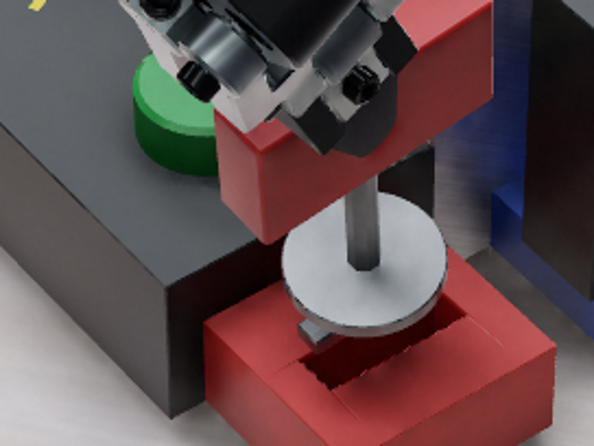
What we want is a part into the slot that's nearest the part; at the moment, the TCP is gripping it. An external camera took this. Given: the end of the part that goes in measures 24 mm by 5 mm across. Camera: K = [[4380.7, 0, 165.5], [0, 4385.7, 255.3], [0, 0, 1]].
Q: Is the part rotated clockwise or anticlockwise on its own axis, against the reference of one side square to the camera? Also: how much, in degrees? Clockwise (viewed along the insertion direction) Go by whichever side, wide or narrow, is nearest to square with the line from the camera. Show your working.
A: Across its bottom, its midline runs from [308, 350] to [425, 272]
Square to the camera, that would run from [293, 315] to [441, 307]
So it's rolled about 36° anticlockwise
So: anticlockwise, 36 degrees

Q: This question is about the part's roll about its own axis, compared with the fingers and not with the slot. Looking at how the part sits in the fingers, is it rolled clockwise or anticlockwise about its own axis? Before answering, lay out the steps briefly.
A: Across its bottom, its midline runs from [308, 350] to [425, 272]
Square in the fingers, that would run from [313, 355] to [420, 268]
So it's rolled about 6° clockwise
So: clockwise

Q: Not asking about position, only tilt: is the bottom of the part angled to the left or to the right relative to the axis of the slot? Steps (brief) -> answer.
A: Bottom at [367, 311]
30 mm back along its center line: [361, 202]
If it were straight, that would be at [368, 176]
The difference has a component of 6.4 px to the left
At about 6.53 px/mm, that's 6.4 / 6.53 = 1.0 mm
Its rear end leans asin(1.0 / 30) = 2° that way, so its bottom points to the right
So: right

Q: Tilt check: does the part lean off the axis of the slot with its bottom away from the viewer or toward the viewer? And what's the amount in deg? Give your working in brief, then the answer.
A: If it were straight, the part would be seen about 44° from end-on
It's seen about 34° from end-on
Its rear end leans 44 - 34 = 10° toward the viewer, so its bottom points away from the viewer
So: away, 10 degrees
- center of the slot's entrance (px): [383, 337]
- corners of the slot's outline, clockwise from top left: [301, 360], [435, 286], [465, 314], [330, 388]
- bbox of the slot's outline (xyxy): [301, 286, 465, 388]
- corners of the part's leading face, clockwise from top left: [299, 341], [416, 263], [433, 281], [317, 360]
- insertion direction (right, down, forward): [0.03, 0.70, 0.71]
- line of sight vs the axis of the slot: 43 degrees
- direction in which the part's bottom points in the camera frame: [0.07, 0.57, 0.82]
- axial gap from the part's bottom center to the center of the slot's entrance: 4.7 mm
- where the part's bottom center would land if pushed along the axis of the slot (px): [366, 332]
